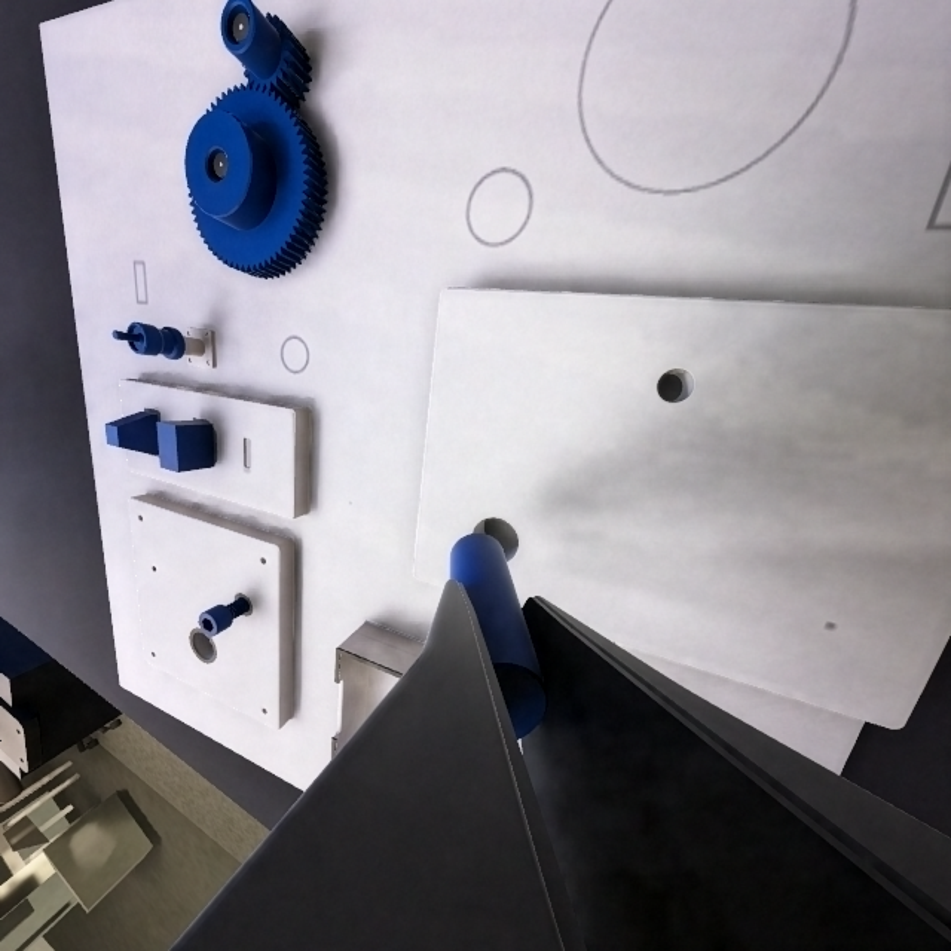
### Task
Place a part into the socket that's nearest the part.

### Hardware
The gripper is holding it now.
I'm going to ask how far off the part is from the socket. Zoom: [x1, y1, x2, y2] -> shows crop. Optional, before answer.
[290, 420, 590, 720]
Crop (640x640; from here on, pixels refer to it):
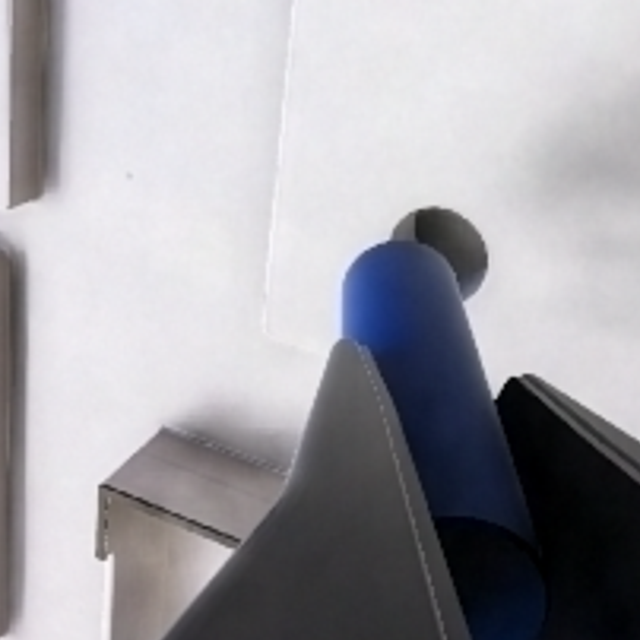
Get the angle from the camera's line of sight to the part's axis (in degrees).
28
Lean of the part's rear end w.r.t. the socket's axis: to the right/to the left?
right
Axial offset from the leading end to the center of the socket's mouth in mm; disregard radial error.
22.4 mm
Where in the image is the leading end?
(398, 292)
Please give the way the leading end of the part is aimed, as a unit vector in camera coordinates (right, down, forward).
[-0.07, -0.25, 0.97]
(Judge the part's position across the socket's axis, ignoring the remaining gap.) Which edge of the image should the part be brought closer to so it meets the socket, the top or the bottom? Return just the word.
bottom
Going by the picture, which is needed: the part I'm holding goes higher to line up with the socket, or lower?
lower
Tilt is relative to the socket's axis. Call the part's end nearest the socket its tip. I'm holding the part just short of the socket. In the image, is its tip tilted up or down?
Up
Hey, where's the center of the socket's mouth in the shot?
(437, 256)
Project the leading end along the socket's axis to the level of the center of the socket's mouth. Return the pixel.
(442, 238)
